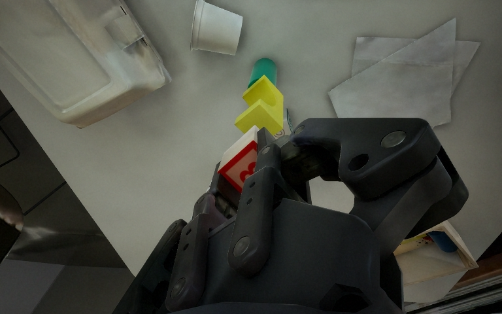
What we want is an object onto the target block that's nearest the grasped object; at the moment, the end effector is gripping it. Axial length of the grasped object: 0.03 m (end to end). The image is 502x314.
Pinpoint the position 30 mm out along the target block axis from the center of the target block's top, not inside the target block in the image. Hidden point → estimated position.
[255, 148]

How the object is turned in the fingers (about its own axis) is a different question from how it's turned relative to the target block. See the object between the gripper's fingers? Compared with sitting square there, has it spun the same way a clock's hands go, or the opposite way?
It has spun the opposite way to a clock's hands, by 3°.

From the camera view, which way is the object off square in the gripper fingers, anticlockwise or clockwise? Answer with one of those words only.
anticlockwise

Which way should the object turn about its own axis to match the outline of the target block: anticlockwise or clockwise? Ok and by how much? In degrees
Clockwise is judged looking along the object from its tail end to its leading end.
1 degree clockwise

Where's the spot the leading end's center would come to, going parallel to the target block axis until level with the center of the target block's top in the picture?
[258, 124]

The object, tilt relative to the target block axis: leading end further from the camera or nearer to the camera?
further

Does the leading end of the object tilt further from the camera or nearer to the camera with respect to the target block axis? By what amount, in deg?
16 degrees further

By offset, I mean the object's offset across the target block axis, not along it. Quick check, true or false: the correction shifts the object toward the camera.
False

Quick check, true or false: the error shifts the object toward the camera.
True

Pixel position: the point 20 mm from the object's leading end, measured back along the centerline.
[253, 166]

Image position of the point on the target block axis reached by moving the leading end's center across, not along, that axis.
[254, 156]

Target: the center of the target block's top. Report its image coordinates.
[258, 126]

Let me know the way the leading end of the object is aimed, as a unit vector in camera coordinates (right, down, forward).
[0.04, -0.40, 0.92]

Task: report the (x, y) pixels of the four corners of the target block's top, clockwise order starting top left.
[233, 124], [259, 103], [283, 128], [257, 146]

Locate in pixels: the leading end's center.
[254, 154]

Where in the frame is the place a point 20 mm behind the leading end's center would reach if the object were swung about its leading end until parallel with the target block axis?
[251, 173]
